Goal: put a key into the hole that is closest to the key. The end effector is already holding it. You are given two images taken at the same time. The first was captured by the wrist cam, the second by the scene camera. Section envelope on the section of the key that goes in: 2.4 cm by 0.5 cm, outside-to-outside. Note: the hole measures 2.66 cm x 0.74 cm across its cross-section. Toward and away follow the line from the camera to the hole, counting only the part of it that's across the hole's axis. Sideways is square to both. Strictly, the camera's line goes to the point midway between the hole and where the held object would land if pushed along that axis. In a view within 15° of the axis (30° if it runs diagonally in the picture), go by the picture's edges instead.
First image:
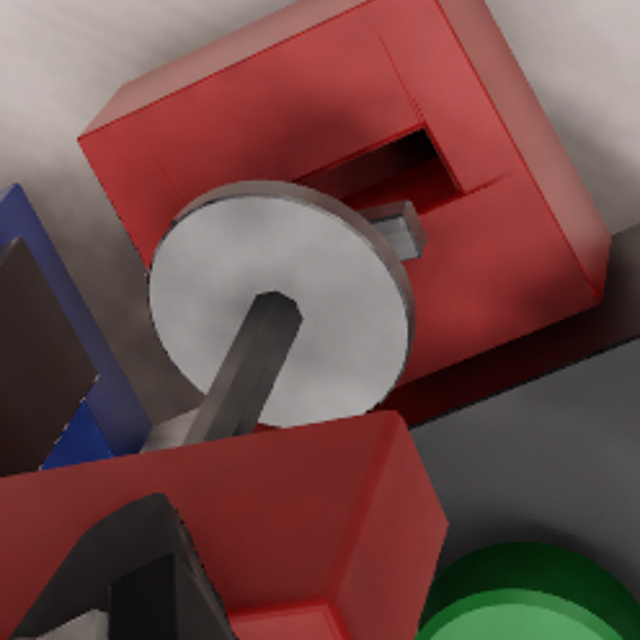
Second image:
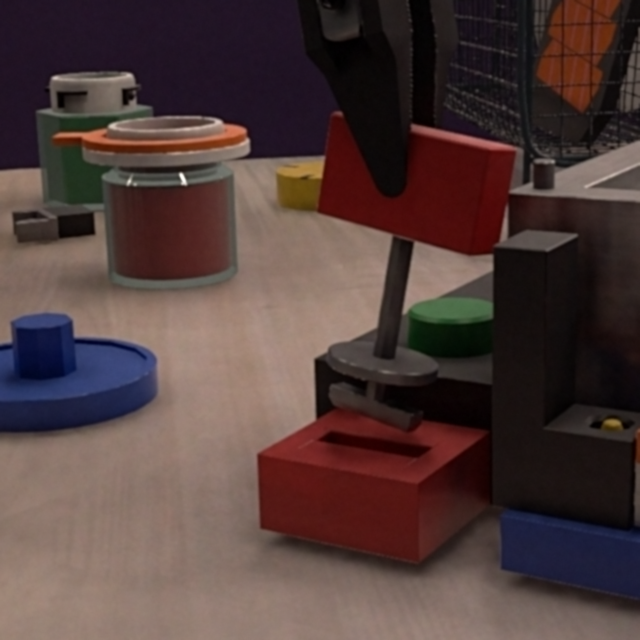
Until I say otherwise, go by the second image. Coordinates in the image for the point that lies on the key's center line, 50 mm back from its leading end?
(408,208)
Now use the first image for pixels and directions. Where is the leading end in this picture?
(314,233)
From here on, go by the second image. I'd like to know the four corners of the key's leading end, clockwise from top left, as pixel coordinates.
(328,404), (340,402), (419,432), (408,435)
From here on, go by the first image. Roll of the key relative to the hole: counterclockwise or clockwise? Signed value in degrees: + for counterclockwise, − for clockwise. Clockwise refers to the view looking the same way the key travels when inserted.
-8.4
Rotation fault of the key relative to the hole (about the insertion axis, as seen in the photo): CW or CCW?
CW
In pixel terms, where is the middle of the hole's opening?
(326,210)
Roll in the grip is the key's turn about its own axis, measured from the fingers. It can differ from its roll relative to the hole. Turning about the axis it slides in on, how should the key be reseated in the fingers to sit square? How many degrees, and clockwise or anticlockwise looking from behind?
7.1 degrees anticlockwise
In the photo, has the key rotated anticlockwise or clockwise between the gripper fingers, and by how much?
It has rotated 7.1° clockwise between the fingers.
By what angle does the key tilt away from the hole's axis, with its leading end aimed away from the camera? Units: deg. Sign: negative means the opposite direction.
-10.4
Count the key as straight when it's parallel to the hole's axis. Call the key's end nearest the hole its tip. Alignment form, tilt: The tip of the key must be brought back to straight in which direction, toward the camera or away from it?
The tip must be brought back 10.4° away from the camera.
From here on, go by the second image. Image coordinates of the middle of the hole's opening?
(372,443)
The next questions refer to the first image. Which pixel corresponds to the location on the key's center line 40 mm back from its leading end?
(200,474)
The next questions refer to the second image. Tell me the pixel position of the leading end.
(373,418)
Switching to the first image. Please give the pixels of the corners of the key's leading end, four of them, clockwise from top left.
(203,237), (413,191), (429,230), (220,274)
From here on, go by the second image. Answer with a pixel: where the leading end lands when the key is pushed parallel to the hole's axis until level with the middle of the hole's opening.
(373,443)
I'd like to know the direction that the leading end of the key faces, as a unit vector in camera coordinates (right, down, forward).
[-0.15, 0.96, 0.23]
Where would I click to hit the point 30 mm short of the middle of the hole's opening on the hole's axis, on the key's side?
(370,319)
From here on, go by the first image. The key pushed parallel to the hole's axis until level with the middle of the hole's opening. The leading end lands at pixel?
(325,211)
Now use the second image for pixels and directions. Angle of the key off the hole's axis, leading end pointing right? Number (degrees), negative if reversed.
-10.3
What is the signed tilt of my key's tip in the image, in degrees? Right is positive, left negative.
-10.3°
